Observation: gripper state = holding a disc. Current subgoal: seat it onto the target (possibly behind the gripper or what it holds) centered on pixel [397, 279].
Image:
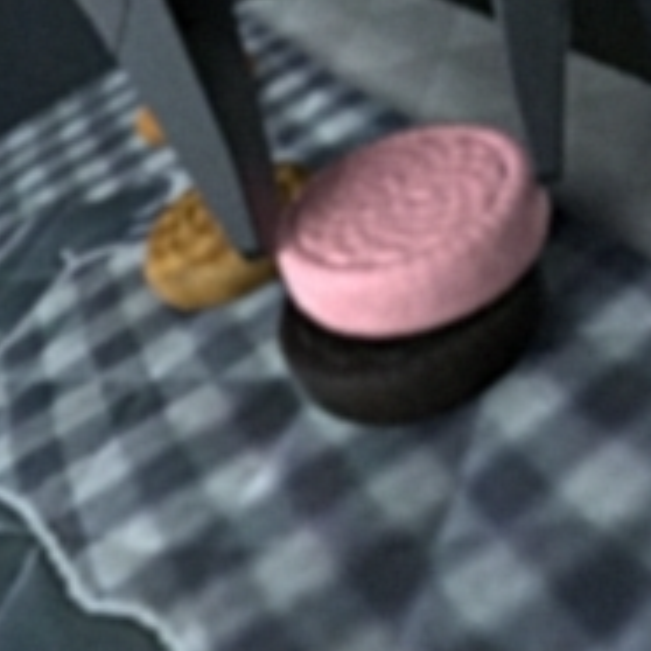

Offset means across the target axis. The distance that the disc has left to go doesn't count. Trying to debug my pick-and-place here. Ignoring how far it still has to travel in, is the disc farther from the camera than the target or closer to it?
Farther
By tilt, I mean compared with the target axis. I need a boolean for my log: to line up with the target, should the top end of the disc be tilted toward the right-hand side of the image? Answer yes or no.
no
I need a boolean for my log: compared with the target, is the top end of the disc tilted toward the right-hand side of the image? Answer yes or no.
yes
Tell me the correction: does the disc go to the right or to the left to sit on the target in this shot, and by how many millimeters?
To the left, 5.1 millimeters
